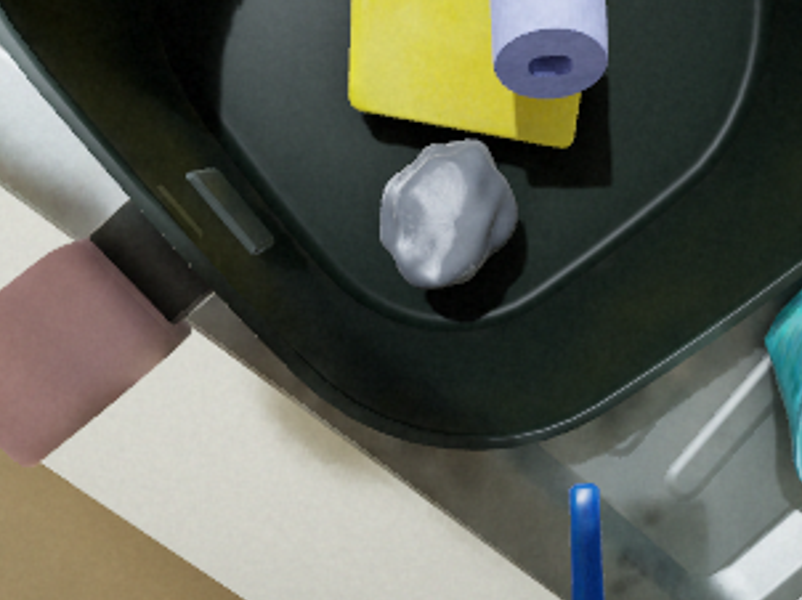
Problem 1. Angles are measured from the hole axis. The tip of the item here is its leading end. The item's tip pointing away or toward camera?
toward

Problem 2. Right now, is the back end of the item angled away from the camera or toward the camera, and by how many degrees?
Away from the camera, 5 degrees

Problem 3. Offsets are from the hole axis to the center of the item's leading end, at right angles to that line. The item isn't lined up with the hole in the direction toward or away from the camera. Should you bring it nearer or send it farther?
Farther

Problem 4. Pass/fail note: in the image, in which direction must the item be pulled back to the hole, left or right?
Left

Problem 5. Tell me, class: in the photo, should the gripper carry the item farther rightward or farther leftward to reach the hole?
It should carry it farther leftward.
